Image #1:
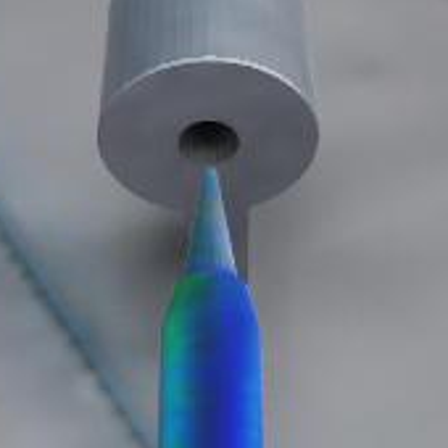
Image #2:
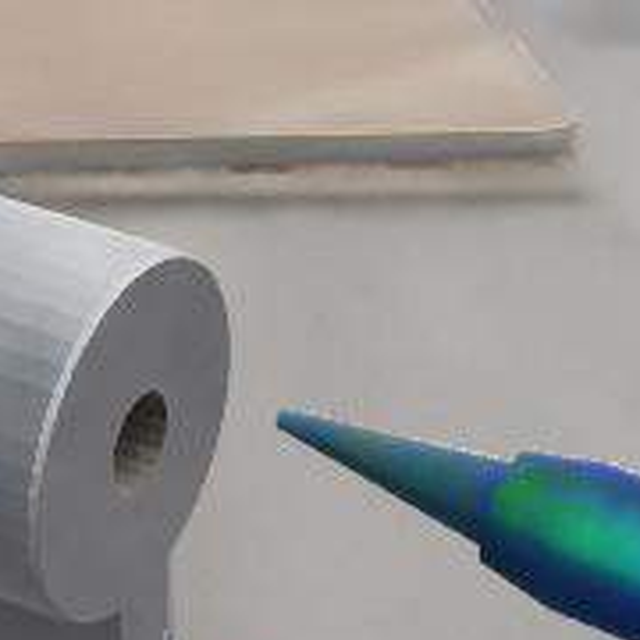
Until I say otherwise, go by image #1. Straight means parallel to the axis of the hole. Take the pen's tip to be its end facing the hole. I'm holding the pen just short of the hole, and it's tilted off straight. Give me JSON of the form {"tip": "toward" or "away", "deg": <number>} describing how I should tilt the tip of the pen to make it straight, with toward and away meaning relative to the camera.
{"tip": "away", "deg": 3.8}

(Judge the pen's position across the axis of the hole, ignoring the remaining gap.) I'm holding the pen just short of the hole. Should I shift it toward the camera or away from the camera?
I should shift it away from the camera.

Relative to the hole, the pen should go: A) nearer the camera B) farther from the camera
B

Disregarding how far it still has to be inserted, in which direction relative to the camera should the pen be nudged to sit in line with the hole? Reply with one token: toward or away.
away
